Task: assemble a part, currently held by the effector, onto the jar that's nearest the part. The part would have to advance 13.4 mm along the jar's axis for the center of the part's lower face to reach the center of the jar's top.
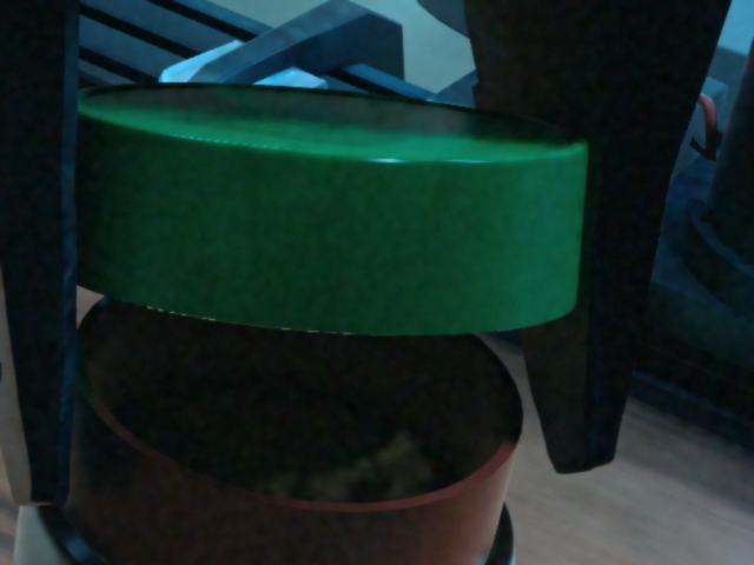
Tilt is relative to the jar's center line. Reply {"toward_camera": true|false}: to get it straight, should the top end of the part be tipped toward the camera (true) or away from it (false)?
{"toward_camera": true}
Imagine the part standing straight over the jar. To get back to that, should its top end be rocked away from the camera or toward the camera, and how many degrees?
Toward the camera, 18 degrees.
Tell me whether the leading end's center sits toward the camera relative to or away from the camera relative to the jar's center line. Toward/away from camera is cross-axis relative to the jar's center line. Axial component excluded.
Away
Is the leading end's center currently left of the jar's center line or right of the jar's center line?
Left
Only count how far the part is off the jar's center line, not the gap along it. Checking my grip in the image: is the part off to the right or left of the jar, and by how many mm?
Left, 1 mm
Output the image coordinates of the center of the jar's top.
x=300, y=374
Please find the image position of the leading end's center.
x=312, y=276
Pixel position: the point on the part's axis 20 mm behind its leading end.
x=325, y=120
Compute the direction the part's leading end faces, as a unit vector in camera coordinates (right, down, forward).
[-0.09, 0.98, 0.19]
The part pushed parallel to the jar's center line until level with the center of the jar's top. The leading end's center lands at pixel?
x=295, y=363
